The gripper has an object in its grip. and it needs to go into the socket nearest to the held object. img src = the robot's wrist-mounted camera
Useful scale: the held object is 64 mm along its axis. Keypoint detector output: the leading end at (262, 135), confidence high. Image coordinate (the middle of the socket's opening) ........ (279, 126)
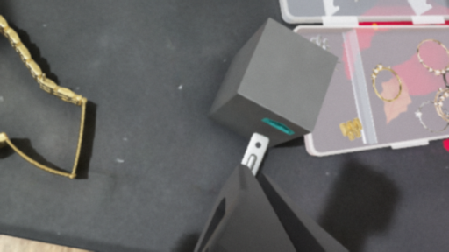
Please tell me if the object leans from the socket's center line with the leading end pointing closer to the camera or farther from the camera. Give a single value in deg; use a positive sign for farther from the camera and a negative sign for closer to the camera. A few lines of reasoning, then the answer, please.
Leading end at (262, 135)
10 mm back along its center line: (252, 159)
If it were straight, that would be at (252, 158)
The difference has a component of 0.9 px farther from the camera
At about 0.7 px/mm, that's 0.9 / 0.7 = 1.3 mm
Its tail end leans asin(1.3 / 10) = 7° that way, so its leading end points closer to the camera
Final answer: -7
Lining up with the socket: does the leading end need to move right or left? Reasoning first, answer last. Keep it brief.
Leading end at (262, 135), socket at (279, 126)
Gap along the axis ≈ 6.0 mm
Pushed straight in, it lands at (267, 121)
Its miss has a component of 12.8 px left
Scale that way ≈ 2.64 px/mm
Offset = 12.8 / 2.64 = 4.8 mm
Final answer: right
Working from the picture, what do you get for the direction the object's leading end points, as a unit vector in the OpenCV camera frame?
[0.38, -0.91, 0.18]
